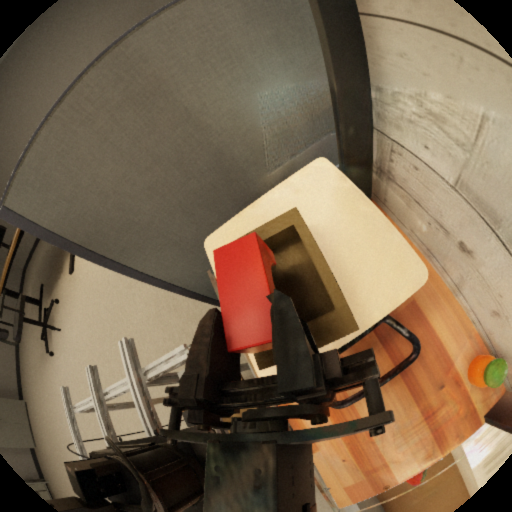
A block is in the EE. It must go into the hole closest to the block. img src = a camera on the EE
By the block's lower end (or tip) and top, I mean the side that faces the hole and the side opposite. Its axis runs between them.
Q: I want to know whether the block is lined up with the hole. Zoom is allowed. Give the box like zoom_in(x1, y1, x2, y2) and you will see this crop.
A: zoom_in(140, 180, 400, 440)
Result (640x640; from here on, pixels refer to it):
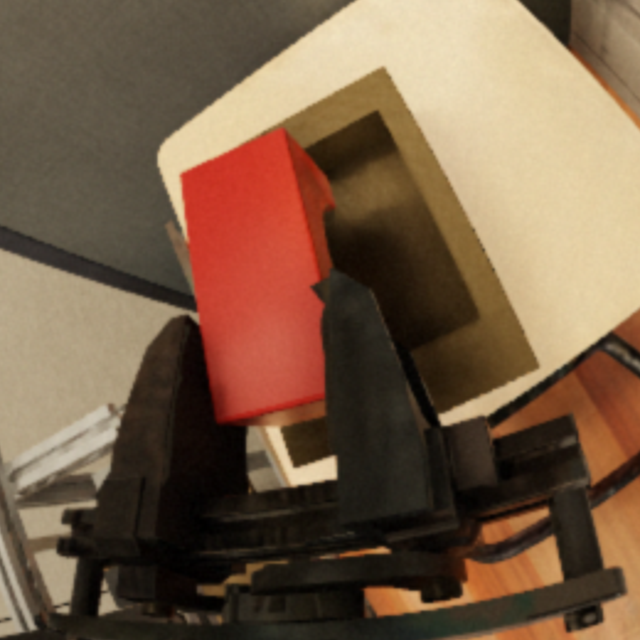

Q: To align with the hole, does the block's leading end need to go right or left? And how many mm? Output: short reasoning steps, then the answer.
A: Lower end at (305, 299), hole at (371, 232)
Gap along the axis ≈ 3.9 mm
Pushed straight in, it lands at (310, 301)
Its miss has a component of 62.8 px left
Scale that way ≈ 3.69 px/mm
Offset = 62.8 / 3.69 = 17.0 mm
So: 17.0 mm right

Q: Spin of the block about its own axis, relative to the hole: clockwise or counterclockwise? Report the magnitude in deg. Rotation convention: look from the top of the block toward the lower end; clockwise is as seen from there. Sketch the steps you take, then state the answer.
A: Across its lower end, its midline runs from (255, 315) to (357, 281)
Matched to the hole, that would run from (257, 320) to (355, 275)
So it's rolled about 6° clockwise
So: 6 degrees clockwise

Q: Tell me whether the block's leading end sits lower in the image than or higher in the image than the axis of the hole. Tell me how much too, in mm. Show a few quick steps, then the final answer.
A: Lower end at (305, 299), hole at (371, 232)
Gap along the axis ≈ 3.9 mm
Pushed straight in, it lands at (310, 301)
Its miss has a component of 62.3 px down in the image
Scale that way ≈ 3.74 px/mm
Offset = 62.3 / 3.74 = 16.7 mm
So: 16.7 mm lower

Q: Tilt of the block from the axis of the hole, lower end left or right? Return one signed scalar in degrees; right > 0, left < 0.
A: 1

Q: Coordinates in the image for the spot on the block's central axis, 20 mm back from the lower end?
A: (271, 280)

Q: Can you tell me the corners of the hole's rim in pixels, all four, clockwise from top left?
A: (278, 162), (377, 109), (481, 317), (359, 373)

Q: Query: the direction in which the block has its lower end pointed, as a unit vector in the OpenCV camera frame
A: [0.41, 0.39, 0.83]

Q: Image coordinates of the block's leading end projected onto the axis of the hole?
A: (367, 228)
